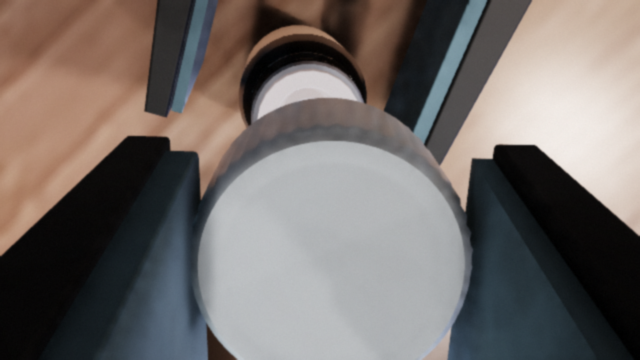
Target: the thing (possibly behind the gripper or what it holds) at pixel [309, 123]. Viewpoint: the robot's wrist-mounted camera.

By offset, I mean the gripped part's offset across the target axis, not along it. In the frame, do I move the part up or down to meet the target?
up
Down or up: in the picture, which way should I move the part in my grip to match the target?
up
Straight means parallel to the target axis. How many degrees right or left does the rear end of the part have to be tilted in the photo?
3.3° right.
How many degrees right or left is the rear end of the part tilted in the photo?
3.3° left.
